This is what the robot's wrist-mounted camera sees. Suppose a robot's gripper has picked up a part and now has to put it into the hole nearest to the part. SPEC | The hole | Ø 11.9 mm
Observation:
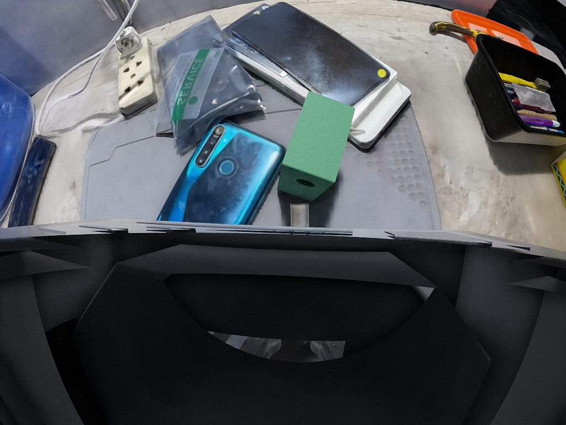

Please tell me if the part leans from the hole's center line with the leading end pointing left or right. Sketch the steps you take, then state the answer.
Leading end at [299, 204]
10 mm back along its center line: [299, 221]
If it were straight, that would be at [294, 220]
The difference has a component of 5.7 px right
At about 1.7 px/mm, that's 5.7 / 1.7 = 3.4 mm
Its tail end leans asin(3.4 / 10) = 20° that way, so its leading end points left
=> left
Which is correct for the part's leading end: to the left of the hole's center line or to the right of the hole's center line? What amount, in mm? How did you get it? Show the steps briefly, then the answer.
Leading end at [299, 204], hole at [305, 183]
Gap along the axis ≈ 13.4 mm
Pushed straight in, it lands at [306, 183]
Its miss has a component of 0.8 px right
Scale that way ≈ 1.66 px/mm
Offset = 0.8 / 1.66 = 0.5 mm
=> 0.5 mm right
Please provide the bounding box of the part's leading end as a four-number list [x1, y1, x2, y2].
[290, 203, 308, 205]
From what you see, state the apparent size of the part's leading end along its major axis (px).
18
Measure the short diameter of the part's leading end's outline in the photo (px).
2
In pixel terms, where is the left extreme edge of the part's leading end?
[290, 204]
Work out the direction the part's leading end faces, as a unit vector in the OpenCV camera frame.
[-0.02, -1.00, 0.08]
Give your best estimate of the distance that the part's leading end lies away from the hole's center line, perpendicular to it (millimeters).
0.6
